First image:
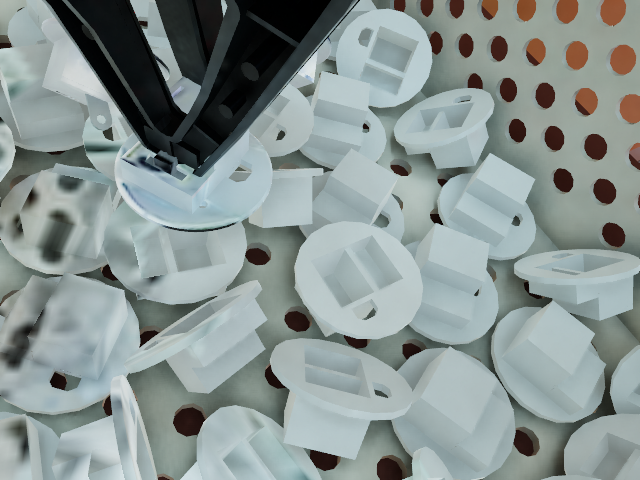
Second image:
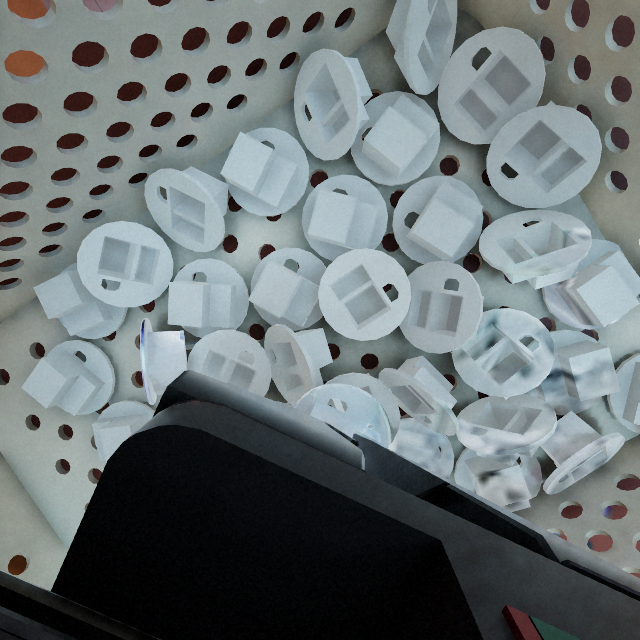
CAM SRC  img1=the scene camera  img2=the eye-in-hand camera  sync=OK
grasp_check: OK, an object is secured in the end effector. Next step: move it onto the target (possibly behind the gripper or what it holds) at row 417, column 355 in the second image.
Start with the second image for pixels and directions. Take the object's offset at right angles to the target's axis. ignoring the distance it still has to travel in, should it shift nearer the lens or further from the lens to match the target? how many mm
further from the lens, 2.1 mm
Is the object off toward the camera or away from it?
toward
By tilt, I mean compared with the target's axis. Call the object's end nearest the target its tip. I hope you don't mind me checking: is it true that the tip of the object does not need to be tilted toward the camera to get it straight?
Yes
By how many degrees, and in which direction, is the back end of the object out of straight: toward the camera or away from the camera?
4°, away from the camera
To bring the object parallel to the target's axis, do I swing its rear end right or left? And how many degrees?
right, 1°
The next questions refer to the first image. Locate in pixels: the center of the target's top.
[177, 238]
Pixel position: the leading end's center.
[195, 175]
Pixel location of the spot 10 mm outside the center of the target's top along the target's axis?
[179, 214]
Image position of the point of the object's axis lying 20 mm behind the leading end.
[195, 106]
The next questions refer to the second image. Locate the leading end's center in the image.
[338, 430]
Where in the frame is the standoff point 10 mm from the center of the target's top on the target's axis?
[355, 427]
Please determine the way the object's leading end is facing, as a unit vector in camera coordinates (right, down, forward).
[0.12, -0.18, 0.98]
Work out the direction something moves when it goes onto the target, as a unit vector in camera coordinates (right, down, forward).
[0.10, -0.11, 0.99]
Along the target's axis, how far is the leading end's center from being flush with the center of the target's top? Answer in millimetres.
18.4 mm
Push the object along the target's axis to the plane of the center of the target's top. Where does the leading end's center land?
[341, 410]
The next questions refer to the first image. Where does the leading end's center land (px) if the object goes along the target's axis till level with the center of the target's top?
[190, 223]
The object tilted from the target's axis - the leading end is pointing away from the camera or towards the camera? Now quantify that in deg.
towards, 1°
